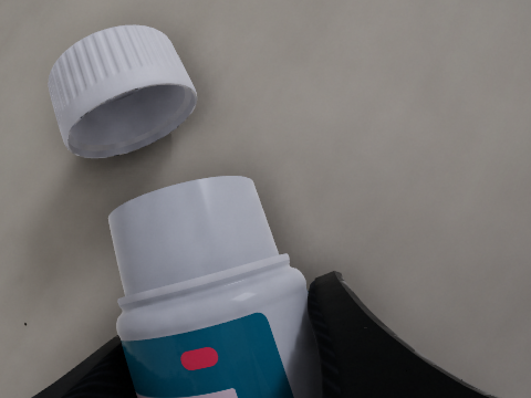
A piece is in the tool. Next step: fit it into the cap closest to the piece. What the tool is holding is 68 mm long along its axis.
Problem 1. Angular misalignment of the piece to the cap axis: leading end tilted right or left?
right
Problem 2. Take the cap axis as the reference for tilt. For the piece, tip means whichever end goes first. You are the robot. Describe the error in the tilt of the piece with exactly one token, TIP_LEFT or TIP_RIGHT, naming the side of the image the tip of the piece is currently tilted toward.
TIP_RIGHT
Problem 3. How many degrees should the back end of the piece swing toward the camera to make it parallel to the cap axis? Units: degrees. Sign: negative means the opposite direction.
-5
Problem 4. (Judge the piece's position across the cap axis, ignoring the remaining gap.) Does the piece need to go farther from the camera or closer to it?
Farther from the camera, by 8.7 mm.
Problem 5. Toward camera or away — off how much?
8.7 mm toward the camera.
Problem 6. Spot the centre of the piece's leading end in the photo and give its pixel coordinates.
(182,206)
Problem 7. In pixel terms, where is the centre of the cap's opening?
(133,125)
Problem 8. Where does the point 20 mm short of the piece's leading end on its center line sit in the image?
(209,300)
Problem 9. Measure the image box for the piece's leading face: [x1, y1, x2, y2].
[108, 175, 253, 228]
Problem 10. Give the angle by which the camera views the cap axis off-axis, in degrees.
66 deg
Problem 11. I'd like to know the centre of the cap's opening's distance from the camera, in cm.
9.2 cm
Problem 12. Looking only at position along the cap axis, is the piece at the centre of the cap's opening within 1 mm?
no
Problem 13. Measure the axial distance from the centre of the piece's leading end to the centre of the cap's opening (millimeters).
24.7 mm
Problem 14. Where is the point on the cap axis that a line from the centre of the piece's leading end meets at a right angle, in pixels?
(173,216)
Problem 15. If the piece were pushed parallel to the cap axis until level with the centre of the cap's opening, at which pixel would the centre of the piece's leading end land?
(138,106)
